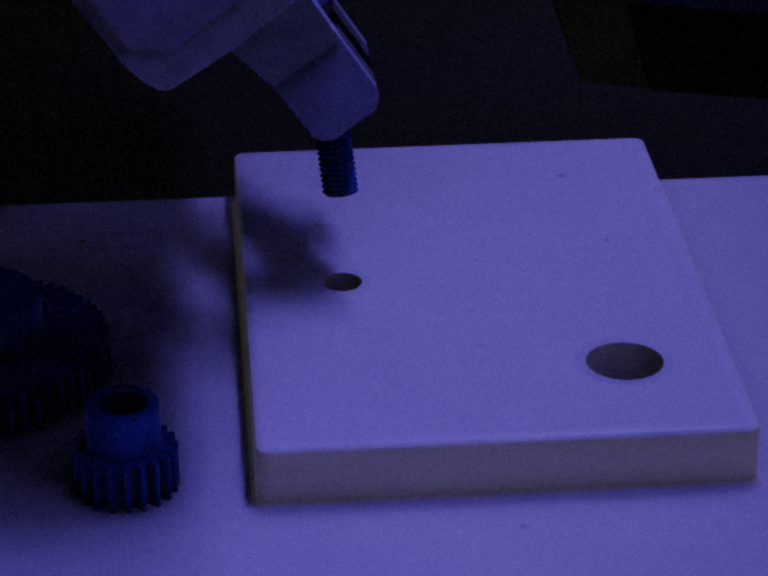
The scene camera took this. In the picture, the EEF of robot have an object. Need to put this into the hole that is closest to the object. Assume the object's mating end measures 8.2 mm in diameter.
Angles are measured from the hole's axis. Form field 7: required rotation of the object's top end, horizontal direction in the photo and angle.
Right, 6°
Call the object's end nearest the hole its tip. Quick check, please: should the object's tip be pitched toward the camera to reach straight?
No
